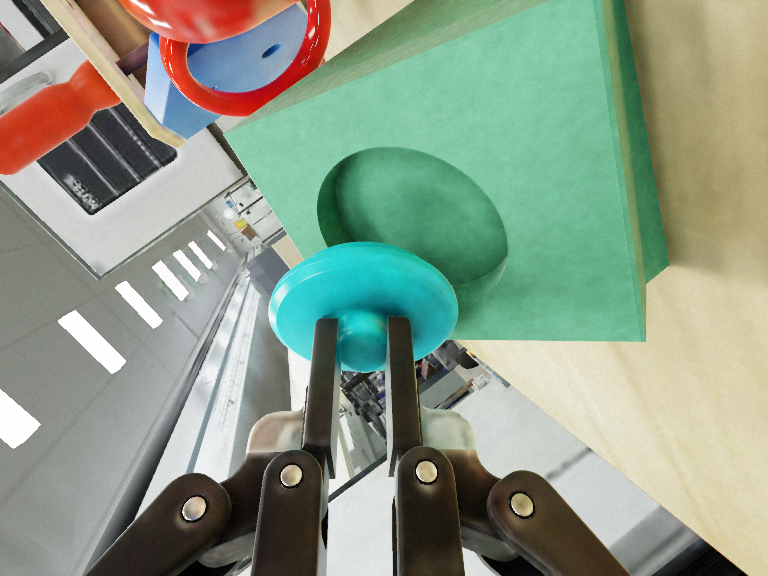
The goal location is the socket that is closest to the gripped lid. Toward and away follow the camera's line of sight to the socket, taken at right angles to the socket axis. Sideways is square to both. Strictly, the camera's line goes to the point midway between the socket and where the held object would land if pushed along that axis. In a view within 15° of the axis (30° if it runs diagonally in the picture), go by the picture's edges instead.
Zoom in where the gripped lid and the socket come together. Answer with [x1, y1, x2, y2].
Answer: [230, 70, 630, 470]
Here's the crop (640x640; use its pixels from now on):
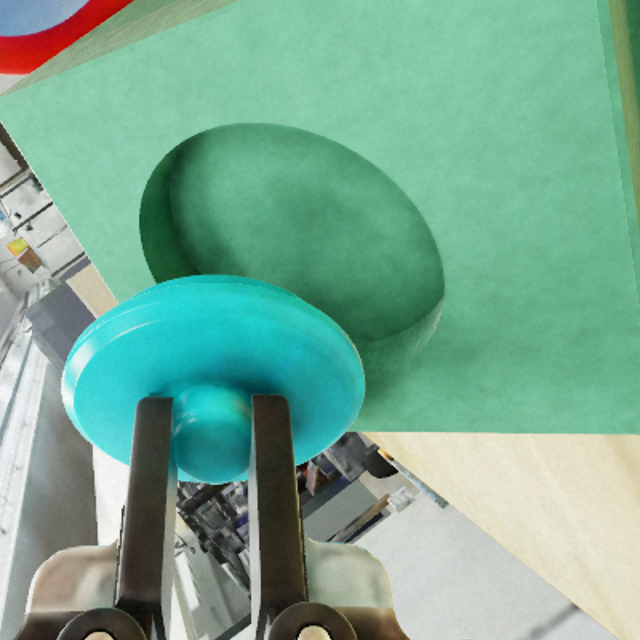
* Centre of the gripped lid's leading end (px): (215, 361)
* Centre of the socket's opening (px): (281, 272)
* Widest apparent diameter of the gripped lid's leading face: 242 px
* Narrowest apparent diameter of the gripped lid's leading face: 159 px
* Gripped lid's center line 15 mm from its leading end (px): (214, 422)
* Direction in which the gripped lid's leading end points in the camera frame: [-0.01, -0.74, 0.68]
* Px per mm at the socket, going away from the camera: 3.9
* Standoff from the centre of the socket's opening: 10.1 mm
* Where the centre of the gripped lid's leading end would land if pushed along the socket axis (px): (235, 329)

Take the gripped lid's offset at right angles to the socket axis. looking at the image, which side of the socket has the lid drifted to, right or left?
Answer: left

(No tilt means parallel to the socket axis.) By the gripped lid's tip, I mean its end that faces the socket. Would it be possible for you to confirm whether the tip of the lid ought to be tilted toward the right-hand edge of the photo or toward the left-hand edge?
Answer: It ought to be tilted toward the right-hand edge.

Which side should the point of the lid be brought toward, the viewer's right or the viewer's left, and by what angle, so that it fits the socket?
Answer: The viewer's right, 22°

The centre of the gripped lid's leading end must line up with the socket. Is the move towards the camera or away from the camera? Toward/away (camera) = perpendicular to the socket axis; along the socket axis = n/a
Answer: Towards

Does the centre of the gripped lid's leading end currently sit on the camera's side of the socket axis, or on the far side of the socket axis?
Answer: Far side
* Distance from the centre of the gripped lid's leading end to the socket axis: 20.6 mm
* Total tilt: 24 deg
